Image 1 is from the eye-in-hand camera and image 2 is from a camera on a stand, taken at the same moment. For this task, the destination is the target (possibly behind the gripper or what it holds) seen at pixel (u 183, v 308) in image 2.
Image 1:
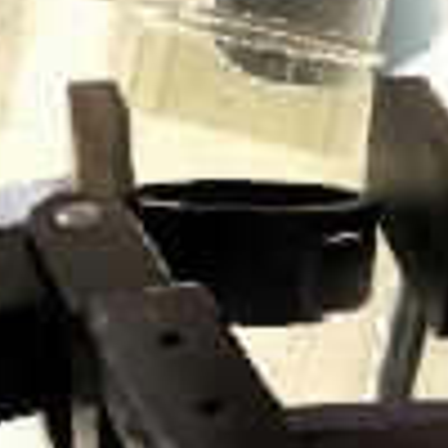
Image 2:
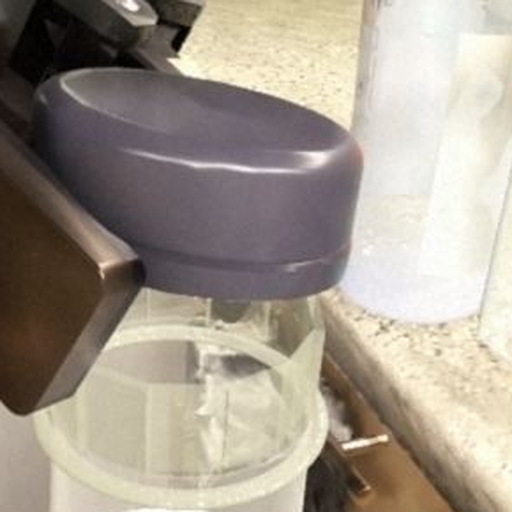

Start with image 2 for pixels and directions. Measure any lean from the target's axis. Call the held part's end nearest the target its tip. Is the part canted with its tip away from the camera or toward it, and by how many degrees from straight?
Tip toward the camera, 10°

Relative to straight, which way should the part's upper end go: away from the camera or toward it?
Its upper end should go toward the camera.

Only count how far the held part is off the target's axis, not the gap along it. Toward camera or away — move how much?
3.9 mm toward the camera.

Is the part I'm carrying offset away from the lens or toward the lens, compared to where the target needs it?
It's offset away from the lens.

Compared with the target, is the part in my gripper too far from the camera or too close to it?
It's too far from the camera.

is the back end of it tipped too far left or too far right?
right

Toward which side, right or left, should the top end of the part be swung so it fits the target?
left

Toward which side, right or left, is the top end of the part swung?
right
